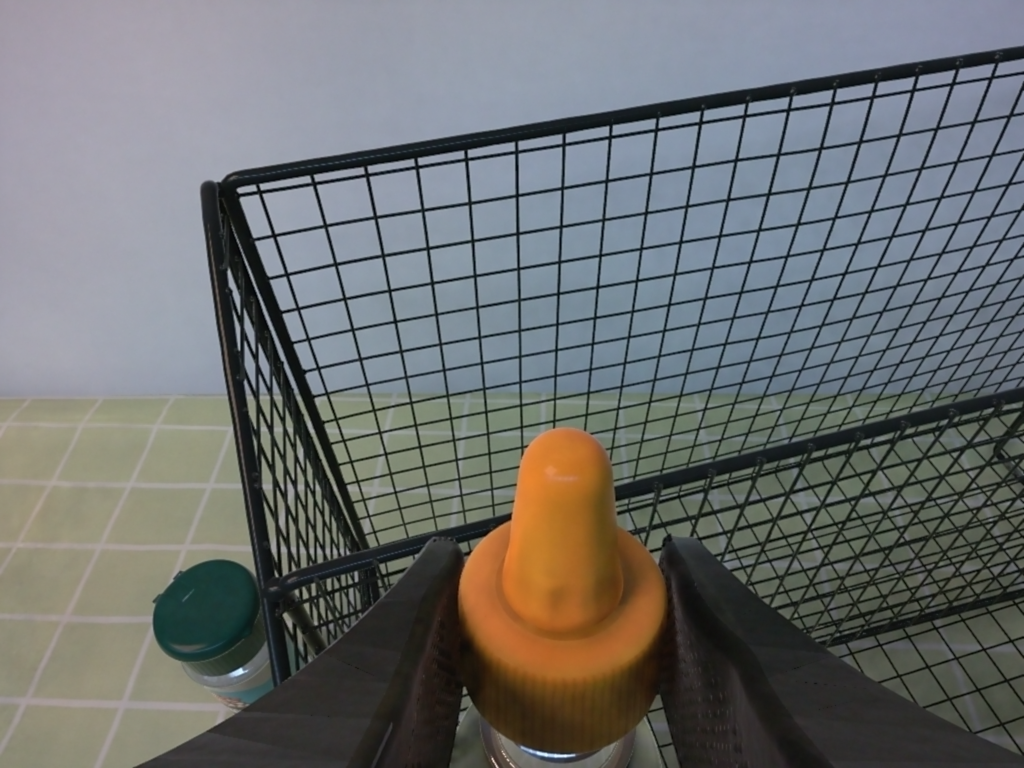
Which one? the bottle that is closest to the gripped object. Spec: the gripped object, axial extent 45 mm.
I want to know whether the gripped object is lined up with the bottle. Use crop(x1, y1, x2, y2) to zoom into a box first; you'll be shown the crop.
crop(280, 248, 800, 768)
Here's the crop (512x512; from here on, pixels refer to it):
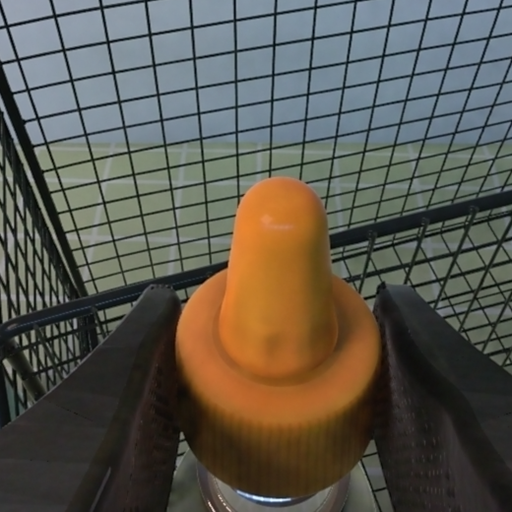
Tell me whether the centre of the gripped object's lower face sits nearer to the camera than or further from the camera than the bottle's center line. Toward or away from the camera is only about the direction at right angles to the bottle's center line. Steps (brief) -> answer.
Leading end at (275, 402), bottle at (273, 455)
Gap along the axis ≈ 37.7 mm
Pushed straight on, it lands at (271, 469)
Its miss has a component of 14.3 px nearer to the camera
Scale that way ≈ 5.23 px/mm
Offset = 14.3 / 5.23 = 2.7 mm
So: Nearer
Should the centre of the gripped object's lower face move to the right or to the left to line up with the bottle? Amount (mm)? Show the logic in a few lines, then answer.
Leading end at (275, 402), bottle at (273, 455)
Gap along the axis ≈ 37.7 mm
Pushed straight on, it lands at (271, 469)
Its miss has a component of 1.0 px to the left
Scale that way ≈ 4.92 px/mm
Offset = 1.0 / 4.92 = 0.2 mm
So: 0.2 mm right
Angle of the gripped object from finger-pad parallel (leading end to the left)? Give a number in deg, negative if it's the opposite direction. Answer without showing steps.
0
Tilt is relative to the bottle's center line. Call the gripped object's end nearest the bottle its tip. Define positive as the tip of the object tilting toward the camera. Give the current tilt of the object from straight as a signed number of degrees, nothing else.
13
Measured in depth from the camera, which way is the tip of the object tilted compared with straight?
Toward the camera
